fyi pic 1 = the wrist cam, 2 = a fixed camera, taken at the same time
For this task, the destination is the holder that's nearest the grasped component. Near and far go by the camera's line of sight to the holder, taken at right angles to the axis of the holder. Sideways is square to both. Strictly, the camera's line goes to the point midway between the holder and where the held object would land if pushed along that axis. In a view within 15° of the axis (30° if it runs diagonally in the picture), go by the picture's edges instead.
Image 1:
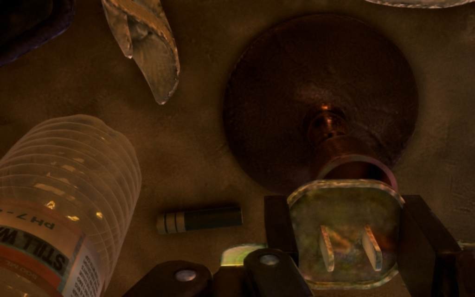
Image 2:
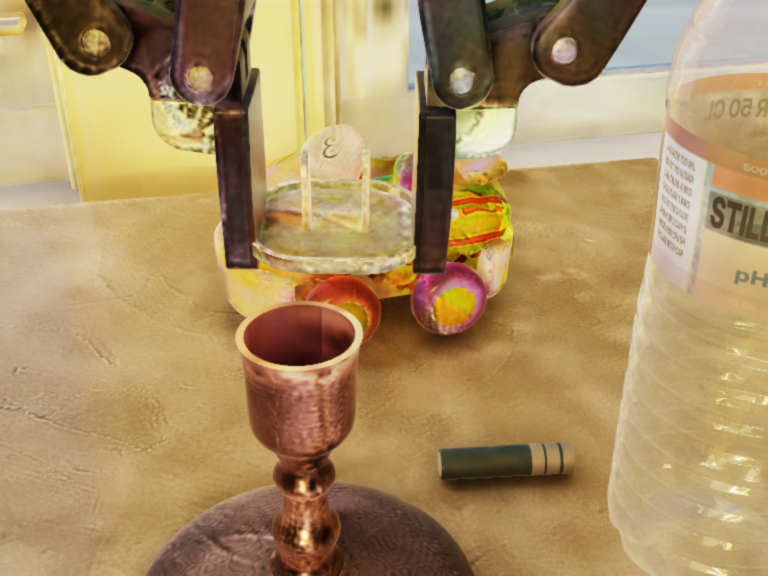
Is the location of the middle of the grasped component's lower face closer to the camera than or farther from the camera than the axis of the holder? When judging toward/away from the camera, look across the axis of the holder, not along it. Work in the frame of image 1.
Closer
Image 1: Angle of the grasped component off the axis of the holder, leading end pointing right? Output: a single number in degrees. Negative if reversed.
-1.5
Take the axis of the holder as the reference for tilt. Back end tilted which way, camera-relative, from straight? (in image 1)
Toward the camera.
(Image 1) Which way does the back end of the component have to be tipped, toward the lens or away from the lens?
Away from the lens
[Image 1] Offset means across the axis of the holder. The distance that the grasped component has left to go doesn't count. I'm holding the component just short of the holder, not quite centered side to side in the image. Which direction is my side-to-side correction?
Rightward.
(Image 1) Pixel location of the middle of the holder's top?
(354, 195)
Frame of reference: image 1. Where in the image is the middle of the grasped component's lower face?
(342, 232)
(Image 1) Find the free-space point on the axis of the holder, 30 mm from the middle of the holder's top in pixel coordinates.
(374, 241)
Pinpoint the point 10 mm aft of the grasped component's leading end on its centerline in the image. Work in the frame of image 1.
(348, 248)
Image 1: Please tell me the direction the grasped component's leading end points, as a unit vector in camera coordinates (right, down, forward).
[0.00, -0.30, 0.96]
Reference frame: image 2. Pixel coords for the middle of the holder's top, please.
(299, 333)
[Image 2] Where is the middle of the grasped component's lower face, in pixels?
(336, 230)
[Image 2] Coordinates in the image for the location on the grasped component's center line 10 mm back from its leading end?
(336, 190)
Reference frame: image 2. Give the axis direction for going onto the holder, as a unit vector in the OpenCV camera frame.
[-0.01, 0.86, 0.51]
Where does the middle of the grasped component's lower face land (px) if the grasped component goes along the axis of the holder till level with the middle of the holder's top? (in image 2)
(338, 339)
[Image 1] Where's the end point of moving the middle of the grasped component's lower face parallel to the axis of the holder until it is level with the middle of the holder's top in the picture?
(328, 190)
